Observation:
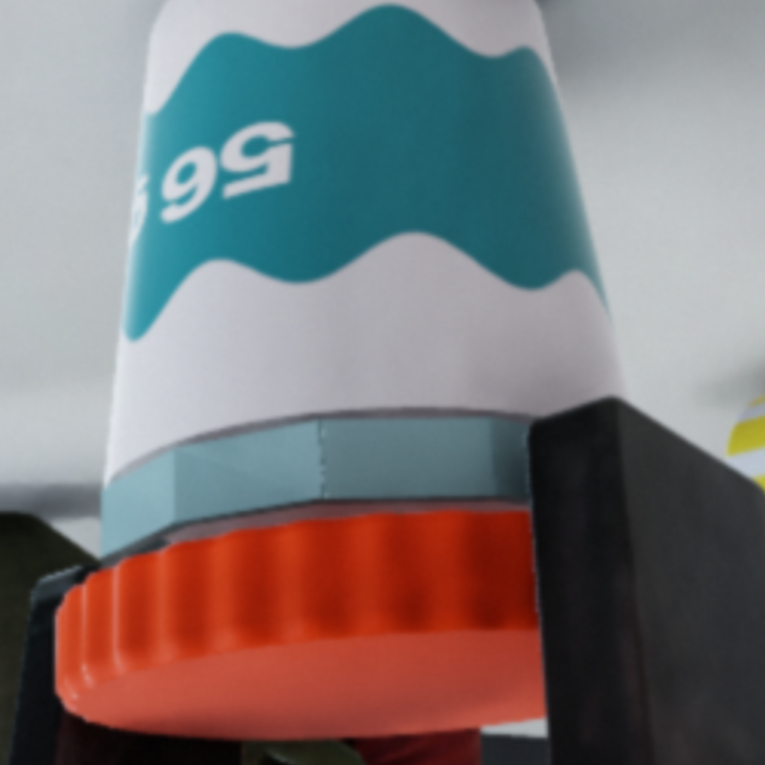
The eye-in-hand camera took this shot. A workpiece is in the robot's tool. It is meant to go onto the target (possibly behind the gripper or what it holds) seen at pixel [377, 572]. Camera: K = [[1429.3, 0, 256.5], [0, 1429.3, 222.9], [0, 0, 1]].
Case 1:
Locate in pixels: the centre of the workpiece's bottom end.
[375, 595]
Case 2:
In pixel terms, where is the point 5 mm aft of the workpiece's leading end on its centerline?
[381, 657]
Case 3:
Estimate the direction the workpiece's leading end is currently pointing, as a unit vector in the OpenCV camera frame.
[-0.05, -0.89, 0.46]
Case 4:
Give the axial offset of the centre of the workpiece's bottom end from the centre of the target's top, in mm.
2 mm
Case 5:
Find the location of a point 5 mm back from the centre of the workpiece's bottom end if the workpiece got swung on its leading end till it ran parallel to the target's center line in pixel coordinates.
[379, 657]
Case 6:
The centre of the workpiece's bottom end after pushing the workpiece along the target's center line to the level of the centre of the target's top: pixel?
[374, 575]
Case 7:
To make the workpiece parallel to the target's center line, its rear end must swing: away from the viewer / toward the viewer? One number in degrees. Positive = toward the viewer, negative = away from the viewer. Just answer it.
0
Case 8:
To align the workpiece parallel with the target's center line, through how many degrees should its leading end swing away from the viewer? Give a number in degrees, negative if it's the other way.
0
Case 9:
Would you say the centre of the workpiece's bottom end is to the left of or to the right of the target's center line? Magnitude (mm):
0 mm
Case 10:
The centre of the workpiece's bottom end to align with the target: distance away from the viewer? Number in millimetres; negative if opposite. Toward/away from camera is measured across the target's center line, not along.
-1
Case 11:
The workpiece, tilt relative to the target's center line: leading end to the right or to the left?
left
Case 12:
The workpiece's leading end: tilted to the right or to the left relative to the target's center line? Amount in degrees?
left, 2°
